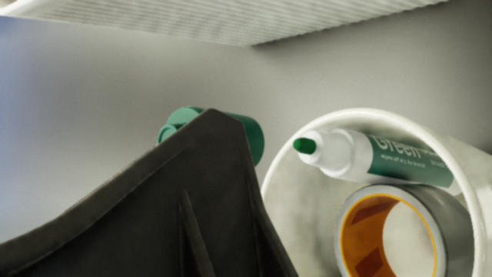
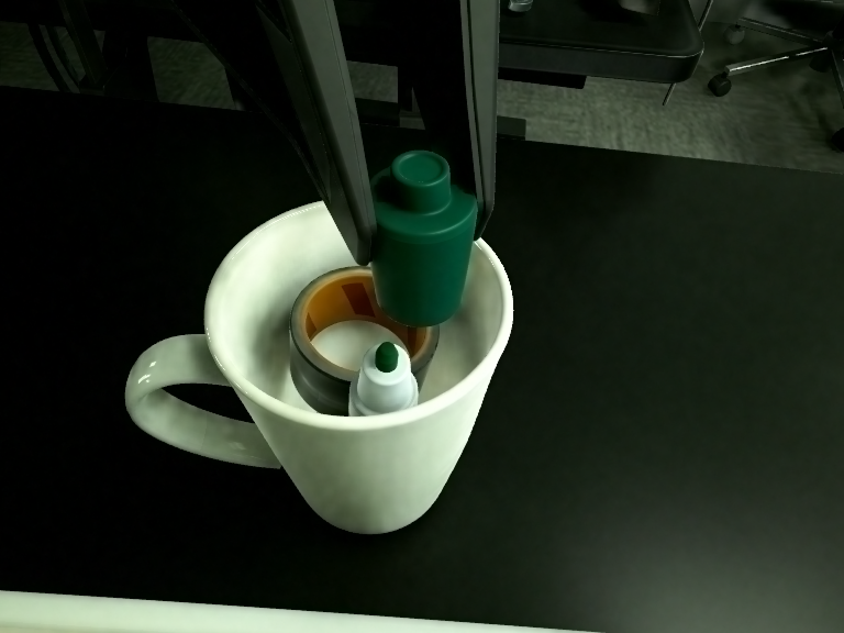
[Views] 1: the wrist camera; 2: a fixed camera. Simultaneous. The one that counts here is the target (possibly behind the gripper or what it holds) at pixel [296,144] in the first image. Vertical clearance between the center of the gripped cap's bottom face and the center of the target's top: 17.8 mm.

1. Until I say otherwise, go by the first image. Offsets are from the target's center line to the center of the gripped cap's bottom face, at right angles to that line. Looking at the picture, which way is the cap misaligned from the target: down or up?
Down
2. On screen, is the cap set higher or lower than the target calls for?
lower
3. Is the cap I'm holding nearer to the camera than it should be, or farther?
It's farther than it should be.
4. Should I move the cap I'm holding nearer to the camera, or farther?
I should move it nearer.
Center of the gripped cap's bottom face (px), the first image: (244, 144)
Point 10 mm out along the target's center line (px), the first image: (276, 143)
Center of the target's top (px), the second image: (387, 346)
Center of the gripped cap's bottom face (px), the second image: (419, 294)
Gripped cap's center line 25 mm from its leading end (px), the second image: (422, 193)
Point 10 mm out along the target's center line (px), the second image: (387, 318)
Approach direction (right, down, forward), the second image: [-0.04, 0.63, 0.78]
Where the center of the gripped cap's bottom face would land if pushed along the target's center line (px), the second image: (415, 347)
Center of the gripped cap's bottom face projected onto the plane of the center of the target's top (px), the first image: (281, 146)
